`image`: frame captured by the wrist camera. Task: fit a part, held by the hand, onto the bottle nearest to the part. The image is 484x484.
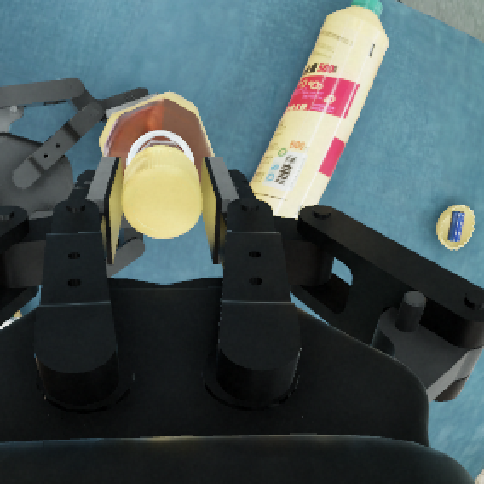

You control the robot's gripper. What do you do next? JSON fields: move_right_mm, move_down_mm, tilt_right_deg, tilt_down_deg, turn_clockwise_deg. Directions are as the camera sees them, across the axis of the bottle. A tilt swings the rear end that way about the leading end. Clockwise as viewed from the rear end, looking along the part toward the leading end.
{"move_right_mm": -0.3, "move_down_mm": -2.5, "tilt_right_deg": 0, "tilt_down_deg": -15, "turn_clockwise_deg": 0}
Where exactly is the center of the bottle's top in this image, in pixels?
[161, 172]
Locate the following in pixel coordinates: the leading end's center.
[162, 180]
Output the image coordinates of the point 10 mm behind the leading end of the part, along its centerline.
[163, 192]
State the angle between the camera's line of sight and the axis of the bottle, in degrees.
8.2
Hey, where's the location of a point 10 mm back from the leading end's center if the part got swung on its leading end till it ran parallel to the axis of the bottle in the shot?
[163, 185]
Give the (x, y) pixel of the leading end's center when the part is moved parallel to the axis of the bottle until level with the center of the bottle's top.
[162, 178]
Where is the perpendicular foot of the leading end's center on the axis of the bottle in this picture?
[161, 174]
